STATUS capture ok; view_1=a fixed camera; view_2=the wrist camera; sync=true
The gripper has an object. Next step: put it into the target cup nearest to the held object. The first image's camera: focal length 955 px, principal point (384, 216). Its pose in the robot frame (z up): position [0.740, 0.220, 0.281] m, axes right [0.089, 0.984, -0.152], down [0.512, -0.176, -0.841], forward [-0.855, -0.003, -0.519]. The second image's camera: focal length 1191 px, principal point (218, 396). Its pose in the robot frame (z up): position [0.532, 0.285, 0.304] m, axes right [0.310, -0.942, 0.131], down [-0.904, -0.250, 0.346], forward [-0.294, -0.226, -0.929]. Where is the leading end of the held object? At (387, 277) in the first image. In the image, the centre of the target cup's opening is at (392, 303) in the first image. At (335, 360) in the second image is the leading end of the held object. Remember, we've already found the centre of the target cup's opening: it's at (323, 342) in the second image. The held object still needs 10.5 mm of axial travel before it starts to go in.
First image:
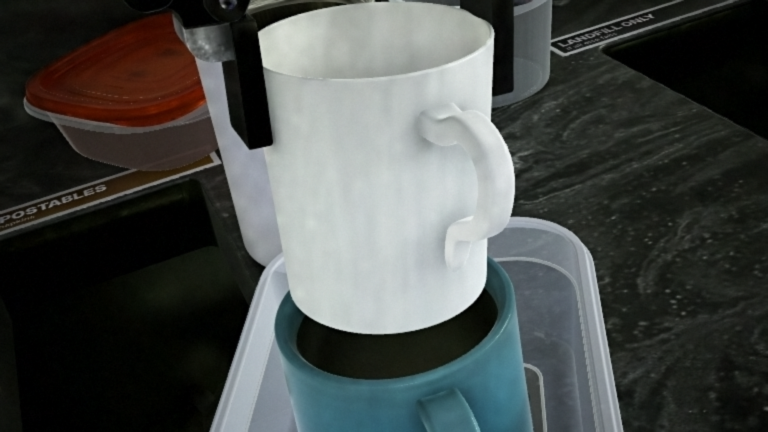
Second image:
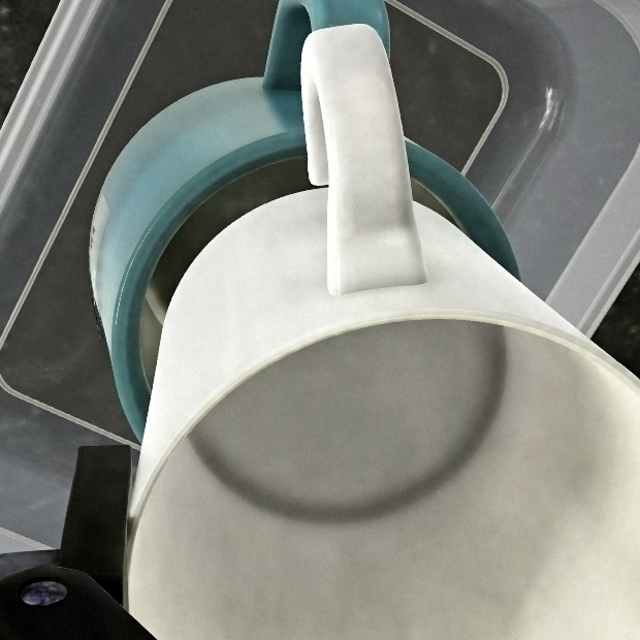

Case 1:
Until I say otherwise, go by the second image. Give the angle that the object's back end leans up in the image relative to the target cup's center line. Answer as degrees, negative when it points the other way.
-1
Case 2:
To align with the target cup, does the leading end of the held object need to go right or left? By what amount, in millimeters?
0.0 mm
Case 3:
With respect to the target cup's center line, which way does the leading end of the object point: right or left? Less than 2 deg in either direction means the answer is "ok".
right
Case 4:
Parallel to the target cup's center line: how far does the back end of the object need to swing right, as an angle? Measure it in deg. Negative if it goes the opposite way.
+6
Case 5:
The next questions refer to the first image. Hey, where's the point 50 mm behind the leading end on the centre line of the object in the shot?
(377, 139)
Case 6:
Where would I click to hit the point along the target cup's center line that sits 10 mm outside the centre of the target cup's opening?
(388, 279)
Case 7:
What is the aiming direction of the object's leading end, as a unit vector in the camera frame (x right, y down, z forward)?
[0.07, 0.88, 0.47]
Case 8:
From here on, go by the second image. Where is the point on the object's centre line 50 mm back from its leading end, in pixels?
(376, 477)
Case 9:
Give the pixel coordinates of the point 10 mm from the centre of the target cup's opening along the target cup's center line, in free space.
(334, 358)
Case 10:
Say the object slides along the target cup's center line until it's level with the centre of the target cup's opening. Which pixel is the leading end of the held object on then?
(323, 343)
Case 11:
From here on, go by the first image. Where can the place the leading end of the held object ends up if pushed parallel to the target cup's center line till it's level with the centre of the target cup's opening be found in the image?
(392, 303)
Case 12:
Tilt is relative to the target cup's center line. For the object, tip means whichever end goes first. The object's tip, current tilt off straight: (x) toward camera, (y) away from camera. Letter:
x
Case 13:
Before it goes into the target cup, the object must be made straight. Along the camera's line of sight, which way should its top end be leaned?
Toward the camera
